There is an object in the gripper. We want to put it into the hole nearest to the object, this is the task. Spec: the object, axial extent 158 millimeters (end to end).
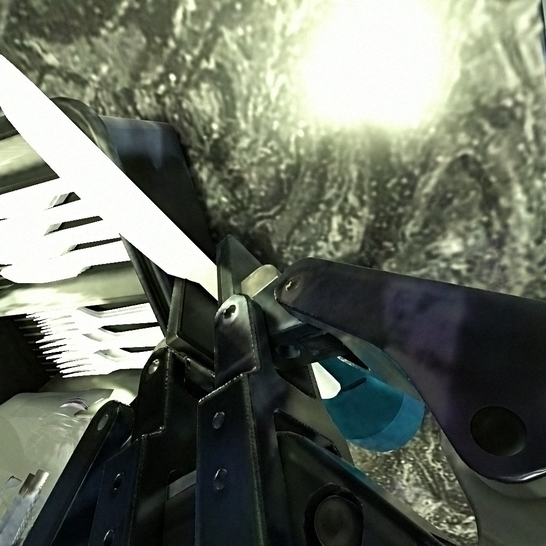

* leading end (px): [333, 395]
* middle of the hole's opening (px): [354, 385]
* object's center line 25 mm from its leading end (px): [299, 364]
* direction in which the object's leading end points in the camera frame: [0.63, 0.66, 0.42]
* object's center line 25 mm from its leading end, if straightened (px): [303, 376]
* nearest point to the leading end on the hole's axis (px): [340, 375]
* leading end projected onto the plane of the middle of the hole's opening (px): [347, 404]

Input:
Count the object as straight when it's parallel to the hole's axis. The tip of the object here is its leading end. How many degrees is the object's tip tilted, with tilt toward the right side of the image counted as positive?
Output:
4.3°

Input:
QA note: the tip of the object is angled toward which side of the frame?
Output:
Right

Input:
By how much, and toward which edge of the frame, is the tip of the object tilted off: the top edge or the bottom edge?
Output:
13.7° toward the bottom edge

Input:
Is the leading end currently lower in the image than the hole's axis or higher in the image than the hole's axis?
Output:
lower
